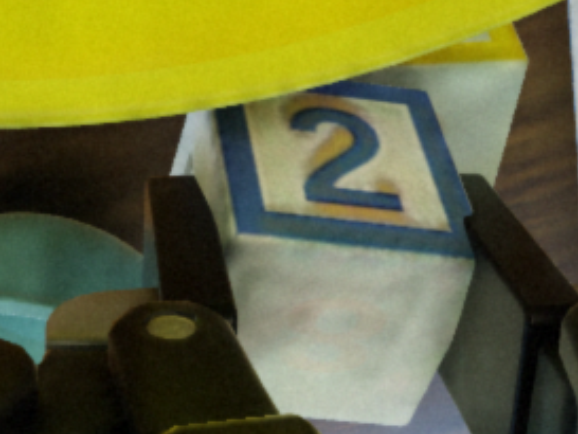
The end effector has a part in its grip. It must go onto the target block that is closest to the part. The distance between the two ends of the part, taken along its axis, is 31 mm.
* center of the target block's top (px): (399, 148)
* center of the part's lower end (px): (285, 160)
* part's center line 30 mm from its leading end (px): (323, 335)
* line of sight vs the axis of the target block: 47 degrees
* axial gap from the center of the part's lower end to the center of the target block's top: 2.4 mm
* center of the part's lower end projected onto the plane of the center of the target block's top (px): (283, 148)

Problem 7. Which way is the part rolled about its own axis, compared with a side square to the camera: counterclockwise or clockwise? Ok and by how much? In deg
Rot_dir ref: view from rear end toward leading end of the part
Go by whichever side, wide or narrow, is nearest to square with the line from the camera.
clockwise, 24 degrees

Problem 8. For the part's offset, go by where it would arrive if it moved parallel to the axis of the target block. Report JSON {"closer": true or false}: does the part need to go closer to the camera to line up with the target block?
{"closer": false}

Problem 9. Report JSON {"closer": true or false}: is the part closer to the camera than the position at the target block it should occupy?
{"closer": true}

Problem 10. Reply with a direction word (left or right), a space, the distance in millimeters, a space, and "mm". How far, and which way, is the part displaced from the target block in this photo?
left 14.8 mm

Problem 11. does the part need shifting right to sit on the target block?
yes

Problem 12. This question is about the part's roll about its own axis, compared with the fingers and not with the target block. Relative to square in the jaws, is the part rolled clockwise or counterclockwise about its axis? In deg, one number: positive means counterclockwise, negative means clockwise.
-9

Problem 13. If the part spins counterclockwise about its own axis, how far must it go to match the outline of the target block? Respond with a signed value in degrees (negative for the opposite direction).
11

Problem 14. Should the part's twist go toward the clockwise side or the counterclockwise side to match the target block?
counterclockwise
